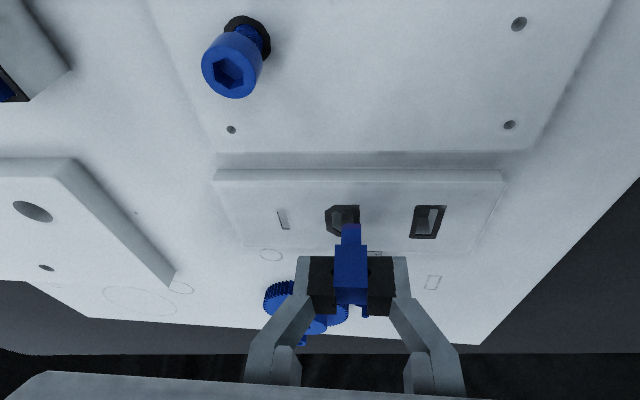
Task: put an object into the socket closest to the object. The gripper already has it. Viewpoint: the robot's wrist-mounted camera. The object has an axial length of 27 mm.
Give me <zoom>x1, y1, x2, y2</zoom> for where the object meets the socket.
<zoom>270, 160, 430, 320</zoom>
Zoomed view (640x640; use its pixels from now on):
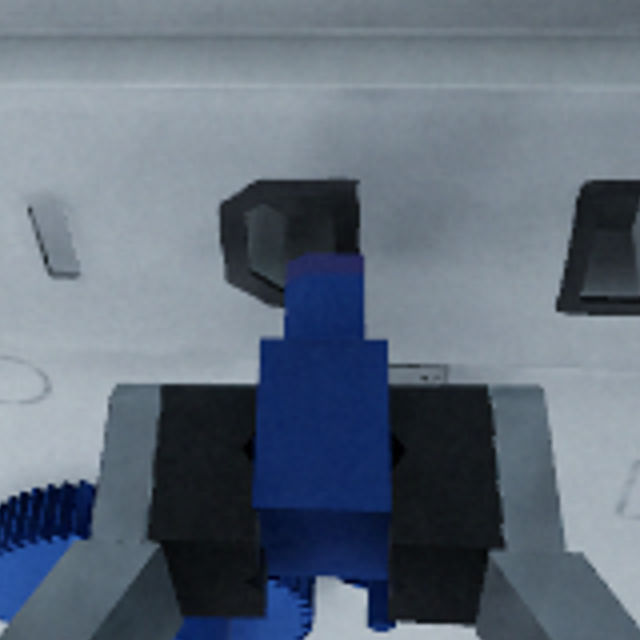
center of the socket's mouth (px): [290, 246]
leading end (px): [326, 293]
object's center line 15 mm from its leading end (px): [325, 427]
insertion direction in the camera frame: [0.09, -0.75, 0.65]
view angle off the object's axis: 62°
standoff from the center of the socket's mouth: 9.4 mm
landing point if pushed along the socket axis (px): [328, 223]
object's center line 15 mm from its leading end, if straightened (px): [322, 418]
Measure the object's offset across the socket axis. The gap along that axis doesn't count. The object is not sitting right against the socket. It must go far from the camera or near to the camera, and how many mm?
Far from the camera, by 4.6 mm.
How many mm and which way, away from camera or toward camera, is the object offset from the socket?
4.6 mm toward the camera.
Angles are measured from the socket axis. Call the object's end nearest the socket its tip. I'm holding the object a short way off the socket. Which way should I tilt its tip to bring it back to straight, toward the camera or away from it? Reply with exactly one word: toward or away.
away
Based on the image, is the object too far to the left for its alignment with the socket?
No
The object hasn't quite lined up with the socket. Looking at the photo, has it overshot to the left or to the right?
It has overshot to the right.
